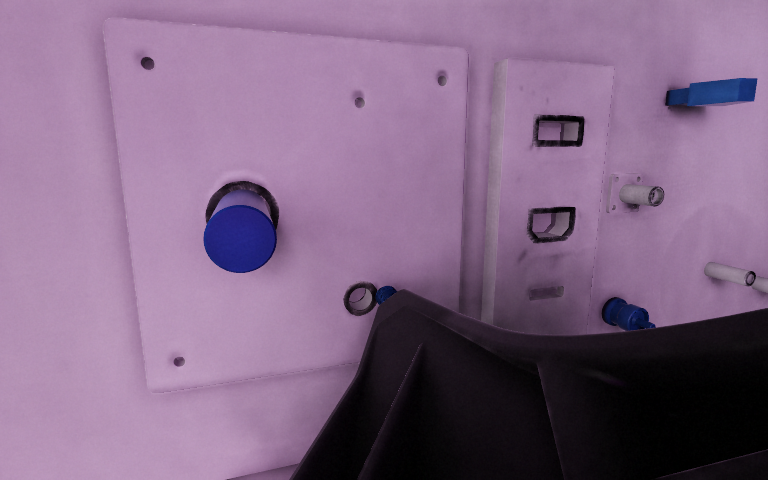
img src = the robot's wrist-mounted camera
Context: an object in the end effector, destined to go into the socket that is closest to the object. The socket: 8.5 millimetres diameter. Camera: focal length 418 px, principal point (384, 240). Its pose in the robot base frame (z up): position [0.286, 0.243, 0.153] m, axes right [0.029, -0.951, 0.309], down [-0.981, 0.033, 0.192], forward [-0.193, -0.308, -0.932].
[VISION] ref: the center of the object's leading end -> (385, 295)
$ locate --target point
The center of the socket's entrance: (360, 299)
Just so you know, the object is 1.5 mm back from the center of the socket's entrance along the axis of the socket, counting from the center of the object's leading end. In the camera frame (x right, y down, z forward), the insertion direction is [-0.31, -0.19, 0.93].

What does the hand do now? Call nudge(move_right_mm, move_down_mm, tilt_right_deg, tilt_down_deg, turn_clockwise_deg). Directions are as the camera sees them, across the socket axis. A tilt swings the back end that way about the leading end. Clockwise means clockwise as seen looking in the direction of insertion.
nudge(-8.9, 1.0, 1, -2, 0)
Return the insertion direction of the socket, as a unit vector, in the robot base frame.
[0.00, 0.00, -1.00]
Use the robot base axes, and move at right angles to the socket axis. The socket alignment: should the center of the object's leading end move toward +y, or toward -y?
+y
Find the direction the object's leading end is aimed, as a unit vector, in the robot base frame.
[0.03, -0.01, -1.00]
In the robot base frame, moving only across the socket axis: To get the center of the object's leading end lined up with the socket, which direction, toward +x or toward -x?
-x
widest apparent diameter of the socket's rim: 24 px
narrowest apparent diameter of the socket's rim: 22 px
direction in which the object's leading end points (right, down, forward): [-0.29, -0.23, 0.93]
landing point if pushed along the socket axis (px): (384, 294)
